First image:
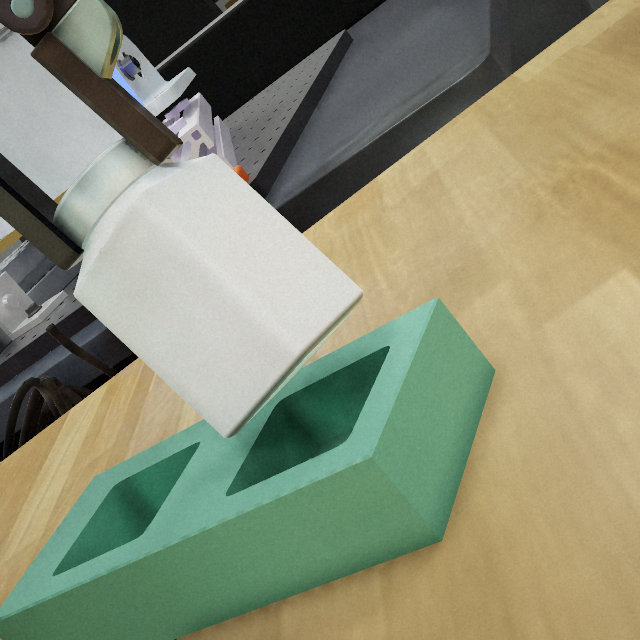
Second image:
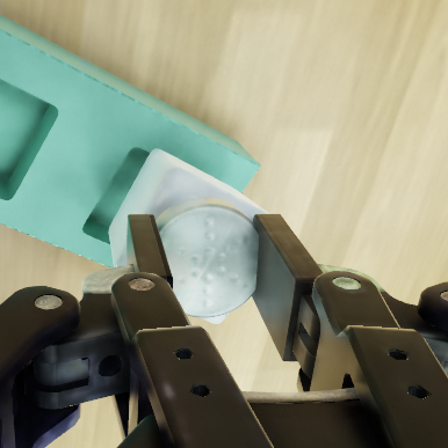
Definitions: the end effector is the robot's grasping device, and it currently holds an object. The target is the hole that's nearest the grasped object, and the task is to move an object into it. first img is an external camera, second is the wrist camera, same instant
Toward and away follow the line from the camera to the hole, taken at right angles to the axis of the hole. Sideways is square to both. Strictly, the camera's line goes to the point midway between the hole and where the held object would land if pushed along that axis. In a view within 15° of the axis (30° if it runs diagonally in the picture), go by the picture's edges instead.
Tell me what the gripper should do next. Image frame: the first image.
Tilt the object's back end 7° to the right and 18° toward the viewer, pivoting on its leading end. Shift the object 0.62 cm to the left and 0.28 cm toward the viewer. Then push it straight in.
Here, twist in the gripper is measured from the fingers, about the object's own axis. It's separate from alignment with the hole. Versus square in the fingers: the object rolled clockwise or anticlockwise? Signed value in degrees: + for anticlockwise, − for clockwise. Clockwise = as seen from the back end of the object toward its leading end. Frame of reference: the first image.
-28
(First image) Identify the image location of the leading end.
(299, 367)
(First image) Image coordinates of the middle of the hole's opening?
(308, 419)
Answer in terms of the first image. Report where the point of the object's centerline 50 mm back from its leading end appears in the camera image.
(145, 223)
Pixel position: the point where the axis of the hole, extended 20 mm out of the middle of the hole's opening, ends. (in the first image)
(255, 357)
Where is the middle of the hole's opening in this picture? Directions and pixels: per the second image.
(149, 209)
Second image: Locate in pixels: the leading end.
(173, 212)
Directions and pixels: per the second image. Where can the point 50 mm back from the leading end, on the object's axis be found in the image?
(196, 248)
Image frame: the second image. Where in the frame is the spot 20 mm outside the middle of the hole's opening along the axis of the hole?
(164, 236)
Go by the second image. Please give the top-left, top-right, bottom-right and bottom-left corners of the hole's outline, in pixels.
(133, 144), (220, 187), (164, 266), (79, 231)
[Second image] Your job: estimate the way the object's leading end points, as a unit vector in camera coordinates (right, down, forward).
[0.01, -0.25, 0.97]
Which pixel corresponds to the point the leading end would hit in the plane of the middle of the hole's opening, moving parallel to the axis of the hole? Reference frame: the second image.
(165, 199)
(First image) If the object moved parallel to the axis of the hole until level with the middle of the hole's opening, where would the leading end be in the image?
(326, 399)
